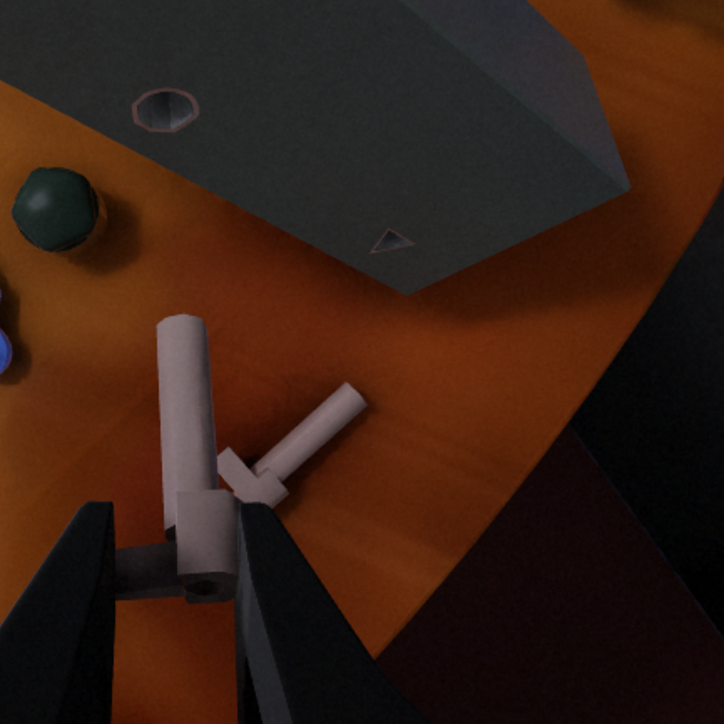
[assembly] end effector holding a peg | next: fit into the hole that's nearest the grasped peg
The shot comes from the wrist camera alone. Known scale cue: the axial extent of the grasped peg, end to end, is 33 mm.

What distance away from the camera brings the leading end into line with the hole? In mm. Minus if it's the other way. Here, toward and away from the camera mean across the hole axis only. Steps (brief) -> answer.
Leading end at [181, 328], hole at [164, 111]
Gap along the axis ≈ 32.5 mm
Pushed straight in, it lands at [166, 123]
Its miss has a component of 12.4 px further from the camera
Scale that way ≈ 4.62 px/mm
Offset = 12.4 / 4.62 = 2.7 mm
=> -2.7

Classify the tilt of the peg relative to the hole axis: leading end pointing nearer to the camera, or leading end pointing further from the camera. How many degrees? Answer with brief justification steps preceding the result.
If it were straight, the peg would be seen about 62° from end-on
It's seen about 56° from end-on
Its tail end leans 62 - 56 = 6° nearer to the camera, so its leading end points further from the camera
=> Further, 6°
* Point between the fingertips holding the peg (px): [175, 546]
